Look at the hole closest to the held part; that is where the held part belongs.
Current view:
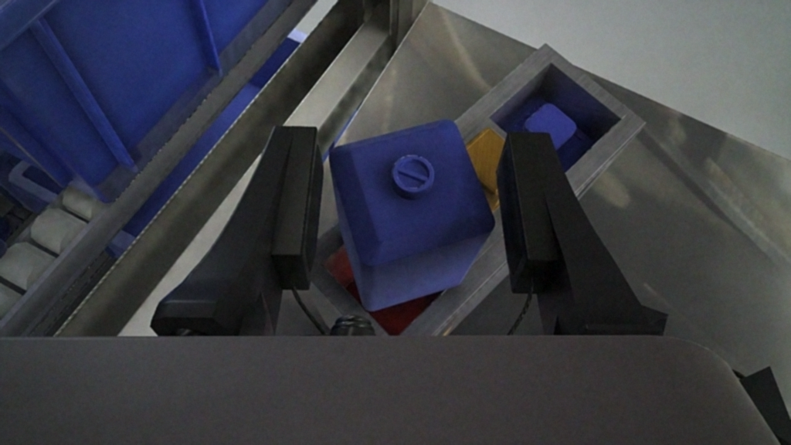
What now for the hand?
Turn the held part 26° anticlockwise, as seen from its top. Move the held part 1.0 mm to the left and 4.8 mm toward the viewer. Then push it straight in.
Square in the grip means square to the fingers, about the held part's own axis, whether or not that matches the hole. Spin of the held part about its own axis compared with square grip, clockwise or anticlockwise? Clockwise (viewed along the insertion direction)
Anticlockwise
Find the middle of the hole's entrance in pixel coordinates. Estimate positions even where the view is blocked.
(396, 264)
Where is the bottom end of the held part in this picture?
(400, 252)
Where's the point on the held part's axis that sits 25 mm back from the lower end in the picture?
(403, 233)
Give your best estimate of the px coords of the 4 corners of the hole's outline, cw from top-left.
(321, 264), (399, 195), (471, 264), (393, 340)
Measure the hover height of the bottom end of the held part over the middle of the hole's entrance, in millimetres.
2.4
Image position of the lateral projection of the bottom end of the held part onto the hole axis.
(397, 263)
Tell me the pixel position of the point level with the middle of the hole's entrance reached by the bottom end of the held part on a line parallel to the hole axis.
(400, 254)
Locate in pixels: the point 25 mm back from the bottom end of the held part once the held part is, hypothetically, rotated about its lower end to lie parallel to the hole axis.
(402, 233)
